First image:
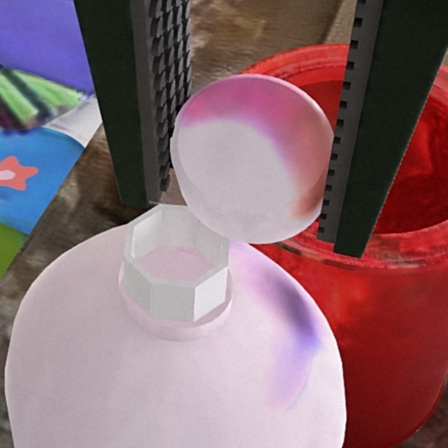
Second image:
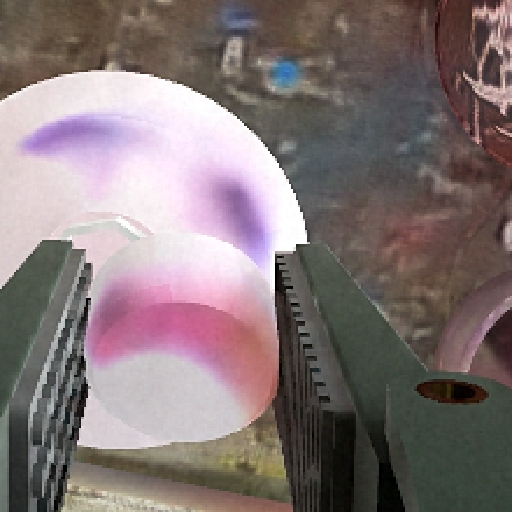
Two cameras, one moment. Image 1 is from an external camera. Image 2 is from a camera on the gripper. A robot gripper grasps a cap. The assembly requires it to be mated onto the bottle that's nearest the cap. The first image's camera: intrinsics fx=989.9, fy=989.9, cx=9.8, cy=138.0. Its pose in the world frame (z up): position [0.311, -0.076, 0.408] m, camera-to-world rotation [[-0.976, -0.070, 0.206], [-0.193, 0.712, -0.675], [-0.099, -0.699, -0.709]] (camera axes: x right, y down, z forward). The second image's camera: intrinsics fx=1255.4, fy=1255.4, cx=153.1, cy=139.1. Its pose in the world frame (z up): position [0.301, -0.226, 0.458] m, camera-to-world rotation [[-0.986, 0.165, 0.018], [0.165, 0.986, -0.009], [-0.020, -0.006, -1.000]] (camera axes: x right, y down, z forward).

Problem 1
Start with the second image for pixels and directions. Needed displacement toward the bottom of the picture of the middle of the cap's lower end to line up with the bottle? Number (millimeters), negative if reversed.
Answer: -0.6
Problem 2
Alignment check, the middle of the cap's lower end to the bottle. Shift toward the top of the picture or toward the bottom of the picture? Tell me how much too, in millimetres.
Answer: up, 0.6 mm
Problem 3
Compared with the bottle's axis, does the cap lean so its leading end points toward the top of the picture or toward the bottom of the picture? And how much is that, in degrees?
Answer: up, 27°
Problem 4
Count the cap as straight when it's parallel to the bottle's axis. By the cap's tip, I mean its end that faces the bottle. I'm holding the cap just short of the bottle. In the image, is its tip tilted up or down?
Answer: Up
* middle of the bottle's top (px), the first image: (176, 244)
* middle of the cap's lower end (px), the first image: (252, 171)
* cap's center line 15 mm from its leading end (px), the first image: (250, 145)
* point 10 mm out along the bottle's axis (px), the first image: (177, 212)
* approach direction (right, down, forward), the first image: [0.10, 0.70, 0.71]
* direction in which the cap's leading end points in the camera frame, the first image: [0.25, 0.32, 0.91]
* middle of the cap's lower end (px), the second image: (182, 309)
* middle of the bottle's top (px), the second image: (101, 285)
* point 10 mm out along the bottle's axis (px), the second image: (97, 292)
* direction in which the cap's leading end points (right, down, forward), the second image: [0.03, -0.44, 0.90]
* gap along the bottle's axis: 26.7 mm
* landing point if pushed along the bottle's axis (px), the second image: (181, 289)
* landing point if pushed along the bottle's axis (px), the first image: (242, 261)
